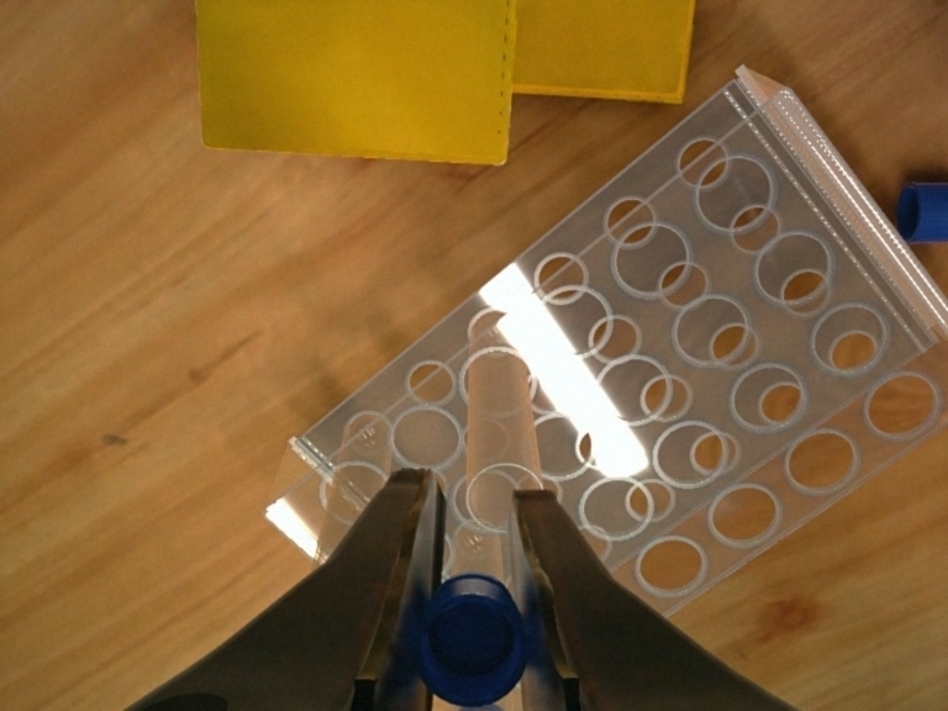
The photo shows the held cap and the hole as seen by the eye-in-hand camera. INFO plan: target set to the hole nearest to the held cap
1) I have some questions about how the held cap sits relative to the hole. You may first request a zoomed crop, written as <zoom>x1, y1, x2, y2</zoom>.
<zoom>270, 331, 650, 711</zoom>
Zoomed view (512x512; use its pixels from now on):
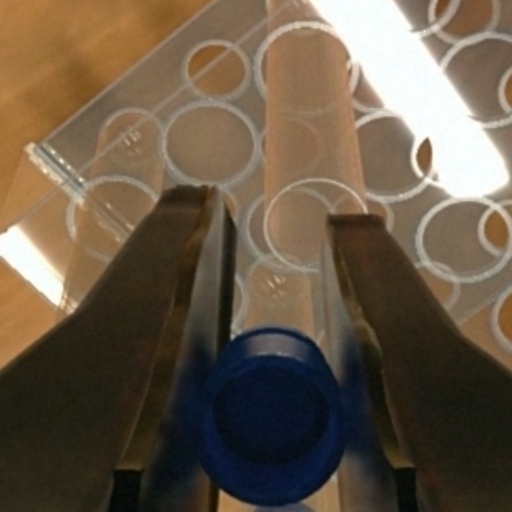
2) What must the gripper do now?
Tilt the held cap's rear end 20.7 degrees away from the camera, pivoting on its leading end. Shift the held cap 5 mm right. Then push it straight in.
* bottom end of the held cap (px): [272, 377]
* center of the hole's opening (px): [316, 225]
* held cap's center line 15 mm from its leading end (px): [270, 425]
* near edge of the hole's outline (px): [316, 180]
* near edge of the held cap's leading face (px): [271, 319]
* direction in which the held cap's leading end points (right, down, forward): [0.01, -0.03, 1.00]
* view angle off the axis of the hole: 30.1 degrees
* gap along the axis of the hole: 28 mm
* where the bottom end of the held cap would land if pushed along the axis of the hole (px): [274, 226]
